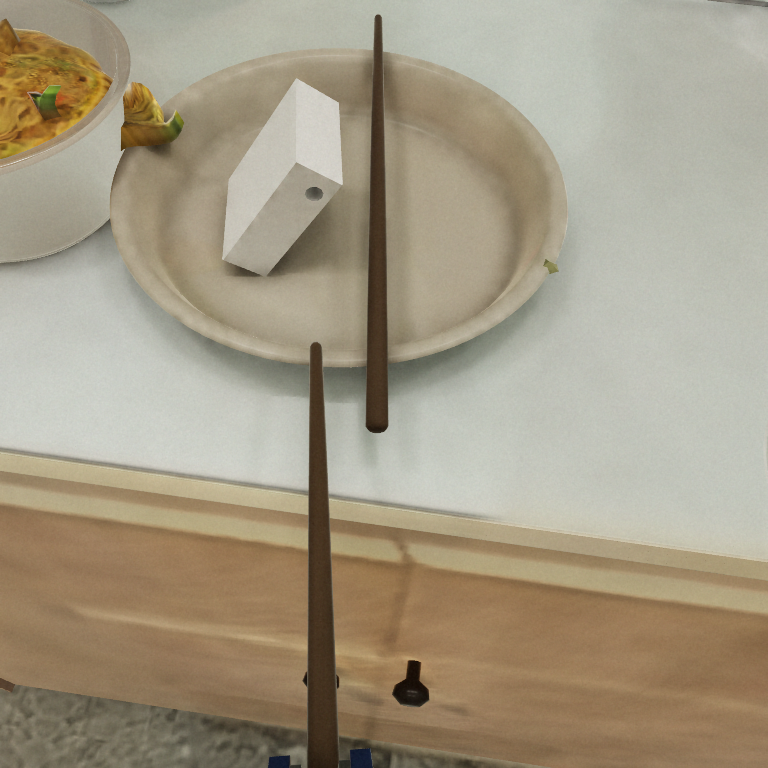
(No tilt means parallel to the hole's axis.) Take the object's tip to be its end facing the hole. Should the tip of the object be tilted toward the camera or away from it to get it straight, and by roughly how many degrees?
Toward the camera, 11.8°
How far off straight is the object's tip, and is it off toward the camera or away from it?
11.8°, away from the camera
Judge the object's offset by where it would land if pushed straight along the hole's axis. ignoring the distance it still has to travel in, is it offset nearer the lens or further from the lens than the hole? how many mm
further from the lens, 5 mm
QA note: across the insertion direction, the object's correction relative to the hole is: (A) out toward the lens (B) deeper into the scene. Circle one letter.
A
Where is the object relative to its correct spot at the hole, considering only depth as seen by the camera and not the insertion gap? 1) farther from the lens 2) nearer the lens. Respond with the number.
1
